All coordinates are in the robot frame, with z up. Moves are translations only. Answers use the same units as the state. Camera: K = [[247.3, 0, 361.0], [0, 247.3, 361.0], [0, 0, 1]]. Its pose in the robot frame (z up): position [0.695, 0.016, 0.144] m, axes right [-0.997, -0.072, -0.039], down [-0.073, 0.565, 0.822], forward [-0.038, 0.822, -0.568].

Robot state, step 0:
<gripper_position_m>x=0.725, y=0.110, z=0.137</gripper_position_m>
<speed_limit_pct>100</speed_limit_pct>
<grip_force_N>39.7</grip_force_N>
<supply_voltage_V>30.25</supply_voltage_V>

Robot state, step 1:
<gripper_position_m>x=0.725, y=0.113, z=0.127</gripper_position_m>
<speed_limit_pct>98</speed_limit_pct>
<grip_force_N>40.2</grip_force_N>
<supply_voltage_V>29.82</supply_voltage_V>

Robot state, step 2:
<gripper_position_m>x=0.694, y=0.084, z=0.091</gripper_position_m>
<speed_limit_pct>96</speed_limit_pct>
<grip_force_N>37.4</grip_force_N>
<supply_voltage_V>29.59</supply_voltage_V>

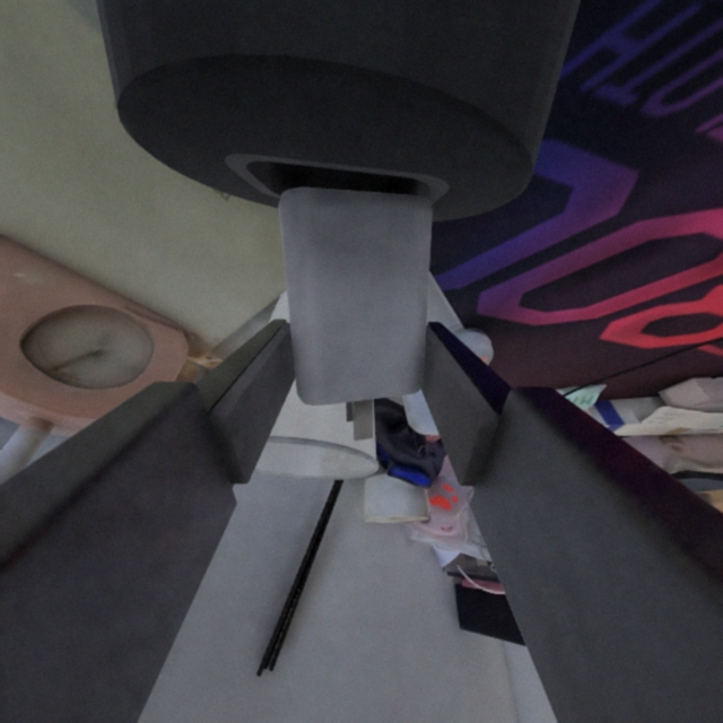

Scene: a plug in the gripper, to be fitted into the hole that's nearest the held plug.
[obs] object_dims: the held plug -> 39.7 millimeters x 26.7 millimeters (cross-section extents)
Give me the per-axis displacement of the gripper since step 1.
x=-0.031, y=-0.029, z=-0.036

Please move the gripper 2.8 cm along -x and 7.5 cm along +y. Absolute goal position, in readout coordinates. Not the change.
x=0.666, y=0.159, z=0.091

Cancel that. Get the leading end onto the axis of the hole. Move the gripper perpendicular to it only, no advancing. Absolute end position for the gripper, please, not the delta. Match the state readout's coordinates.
x=0.697, y=0.084, z=0.091
